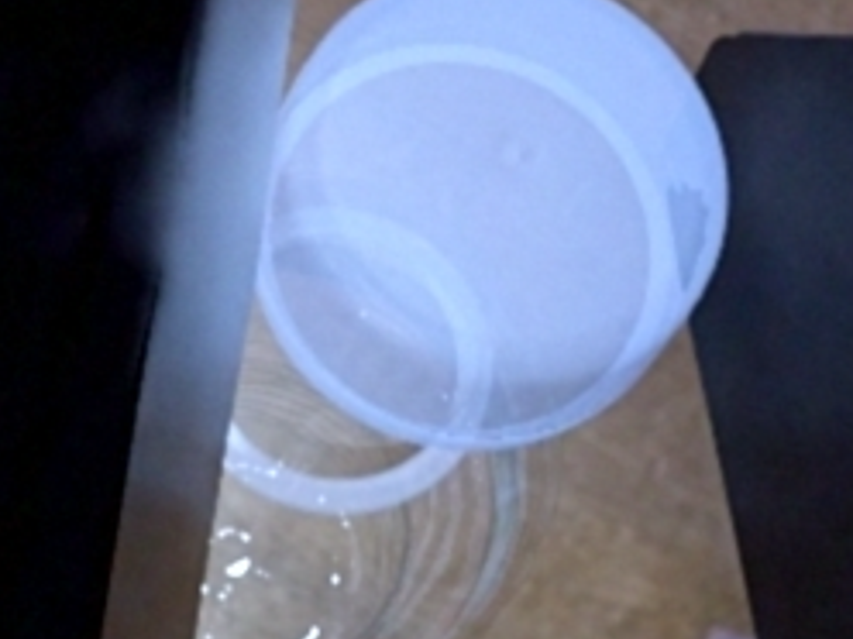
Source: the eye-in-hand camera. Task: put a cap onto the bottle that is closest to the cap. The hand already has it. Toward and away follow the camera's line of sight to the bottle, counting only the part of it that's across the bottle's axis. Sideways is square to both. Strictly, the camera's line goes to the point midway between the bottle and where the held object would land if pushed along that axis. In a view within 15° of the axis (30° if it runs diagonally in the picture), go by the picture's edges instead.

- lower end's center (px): [466, 236]
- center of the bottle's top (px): [337, 352]
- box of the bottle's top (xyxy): [174, 204, 493, 512]
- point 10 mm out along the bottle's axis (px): [355, 319]
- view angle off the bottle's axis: 19°
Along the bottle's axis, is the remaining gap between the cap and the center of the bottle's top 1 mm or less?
no
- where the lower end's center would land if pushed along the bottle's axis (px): [372, 378]
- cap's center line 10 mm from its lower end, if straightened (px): [508, 171]
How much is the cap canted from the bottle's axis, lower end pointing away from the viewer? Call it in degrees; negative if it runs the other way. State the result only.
4
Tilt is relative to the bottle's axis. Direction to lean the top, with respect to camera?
Away from the camera.
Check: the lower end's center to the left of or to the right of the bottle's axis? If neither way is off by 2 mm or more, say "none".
right
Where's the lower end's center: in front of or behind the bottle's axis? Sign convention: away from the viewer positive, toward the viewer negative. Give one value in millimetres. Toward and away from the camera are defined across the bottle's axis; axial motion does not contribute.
0
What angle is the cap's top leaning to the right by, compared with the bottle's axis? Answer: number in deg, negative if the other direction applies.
0
